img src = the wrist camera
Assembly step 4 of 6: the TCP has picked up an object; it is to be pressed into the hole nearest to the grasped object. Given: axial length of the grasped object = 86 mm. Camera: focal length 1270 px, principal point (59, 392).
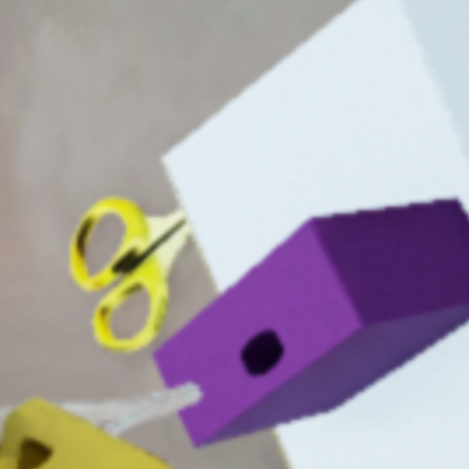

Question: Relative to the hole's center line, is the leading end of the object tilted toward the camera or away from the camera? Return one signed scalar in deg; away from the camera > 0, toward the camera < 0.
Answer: +20

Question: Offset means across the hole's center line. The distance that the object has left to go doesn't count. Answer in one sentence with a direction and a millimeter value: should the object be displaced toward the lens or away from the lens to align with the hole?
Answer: It should be displaced 12.5 mm away from the lens.

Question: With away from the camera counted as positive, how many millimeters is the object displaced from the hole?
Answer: -12.5 mm

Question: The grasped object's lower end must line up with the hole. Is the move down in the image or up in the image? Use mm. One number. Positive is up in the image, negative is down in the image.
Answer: +3.7

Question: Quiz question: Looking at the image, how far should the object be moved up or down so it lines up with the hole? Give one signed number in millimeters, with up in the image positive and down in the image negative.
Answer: +3.7 mm

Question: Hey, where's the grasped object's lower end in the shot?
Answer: (191, 395)

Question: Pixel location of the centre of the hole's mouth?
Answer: (261, 353)

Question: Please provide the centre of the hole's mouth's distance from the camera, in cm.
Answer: 20.7 cm

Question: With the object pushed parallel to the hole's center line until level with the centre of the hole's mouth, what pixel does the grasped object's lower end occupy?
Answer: (323, 363)
